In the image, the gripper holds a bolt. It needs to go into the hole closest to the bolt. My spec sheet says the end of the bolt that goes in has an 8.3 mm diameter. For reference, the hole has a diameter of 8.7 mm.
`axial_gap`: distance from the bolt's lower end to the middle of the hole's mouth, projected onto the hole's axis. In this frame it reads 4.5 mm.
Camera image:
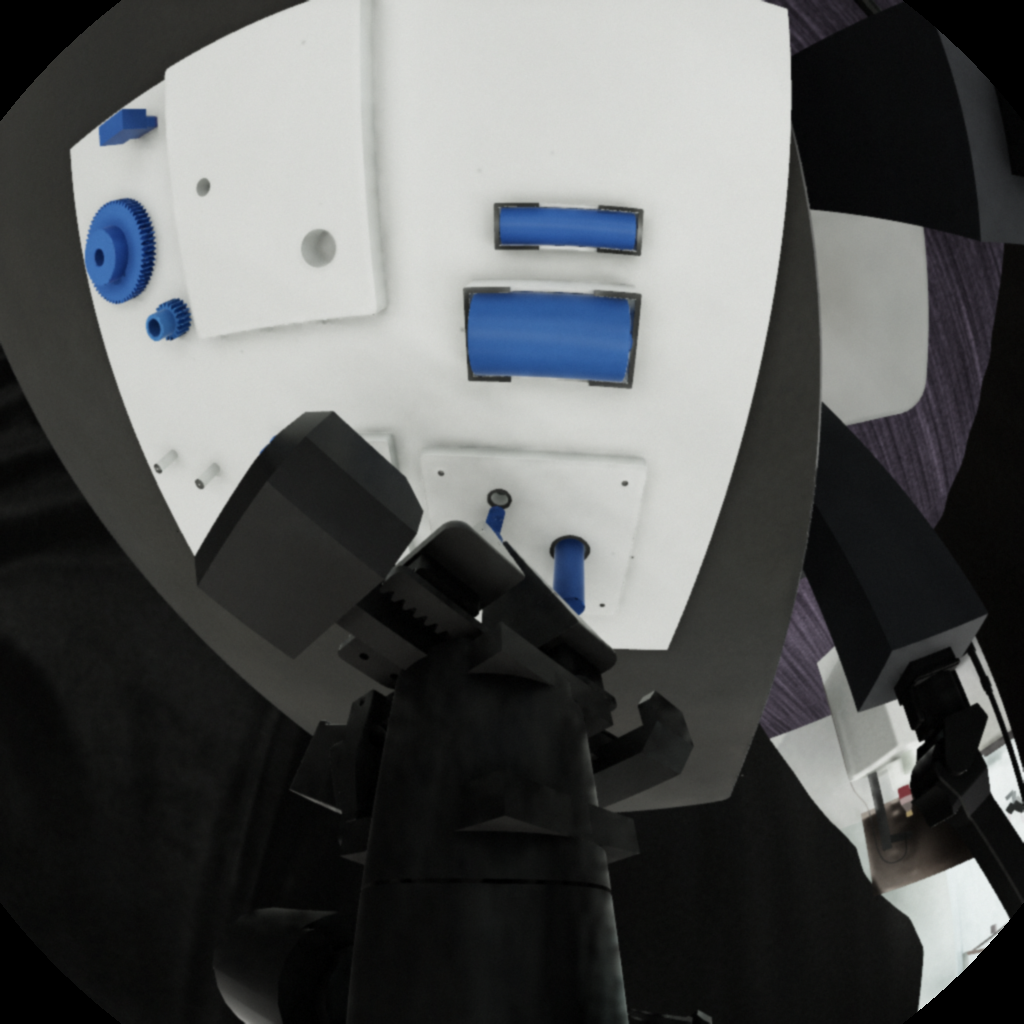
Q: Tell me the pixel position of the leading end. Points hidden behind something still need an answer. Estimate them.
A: (497, 512)
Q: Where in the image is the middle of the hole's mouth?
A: (499, 499)
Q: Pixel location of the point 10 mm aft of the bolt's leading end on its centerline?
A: (493, 525)
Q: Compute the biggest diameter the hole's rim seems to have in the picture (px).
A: 17
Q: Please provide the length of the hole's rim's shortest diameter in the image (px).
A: 14
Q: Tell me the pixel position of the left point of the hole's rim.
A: (490, 497)
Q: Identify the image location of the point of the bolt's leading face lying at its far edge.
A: (495, 518)
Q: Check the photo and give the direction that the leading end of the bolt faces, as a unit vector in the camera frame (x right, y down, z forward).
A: [0.15, -0.62, 0.77]
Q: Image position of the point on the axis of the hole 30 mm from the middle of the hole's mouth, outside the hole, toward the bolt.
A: (490, 538)
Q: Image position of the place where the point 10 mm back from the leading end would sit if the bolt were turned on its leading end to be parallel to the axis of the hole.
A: (494, 524)
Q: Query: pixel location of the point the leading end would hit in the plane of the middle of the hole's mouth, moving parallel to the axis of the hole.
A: (498, 506)
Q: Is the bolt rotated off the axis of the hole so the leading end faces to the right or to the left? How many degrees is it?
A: 2° right
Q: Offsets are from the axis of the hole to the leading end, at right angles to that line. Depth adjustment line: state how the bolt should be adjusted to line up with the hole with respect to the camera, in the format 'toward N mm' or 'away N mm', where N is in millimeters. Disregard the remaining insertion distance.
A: toward 4.8 mm
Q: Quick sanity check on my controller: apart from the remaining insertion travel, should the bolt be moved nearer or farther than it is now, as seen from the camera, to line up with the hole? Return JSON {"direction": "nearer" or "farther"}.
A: {"direction": "nearer"}
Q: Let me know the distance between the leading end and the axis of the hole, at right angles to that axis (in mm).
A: 4.8
